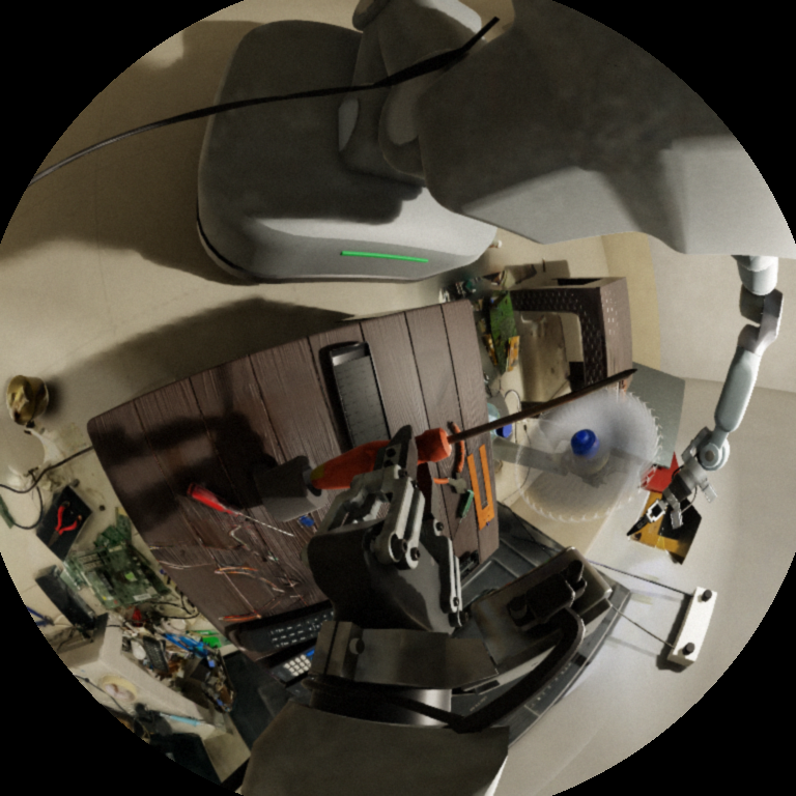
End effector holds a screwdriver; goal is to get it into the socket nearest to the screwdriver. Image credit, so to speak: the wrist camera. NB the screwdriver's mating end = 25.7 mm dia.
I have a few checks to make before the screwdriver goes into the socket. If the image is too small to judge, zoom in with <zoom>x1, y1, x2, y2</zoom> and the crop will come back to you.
<zoom>280, 420, 390, 530</zoom>
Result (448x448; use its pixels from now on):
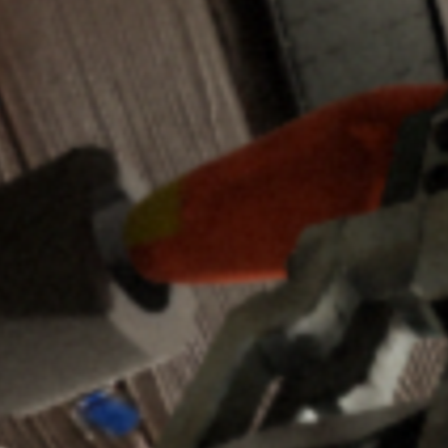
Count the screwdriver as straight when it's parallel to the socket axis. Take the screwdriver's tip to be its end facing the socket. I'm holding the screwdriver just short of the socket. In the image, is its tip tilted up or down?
Up
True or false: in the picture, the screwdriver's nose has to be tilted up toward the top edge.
False
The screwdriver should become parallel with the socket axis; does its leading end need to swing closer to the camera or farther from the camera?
closer
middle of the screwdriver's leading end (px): (140, 244)
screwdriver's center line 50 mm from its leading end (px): (362, 183)
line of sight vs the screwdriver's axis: 54°
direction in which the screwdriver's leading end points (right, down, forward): [-0.90, 0.34, 0.27]
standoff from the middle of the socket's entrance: 2.7 mm
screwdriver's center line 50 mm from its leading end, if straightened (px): (366, 141)
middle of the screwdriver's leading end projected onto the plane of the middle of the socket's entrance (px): (129, 249)
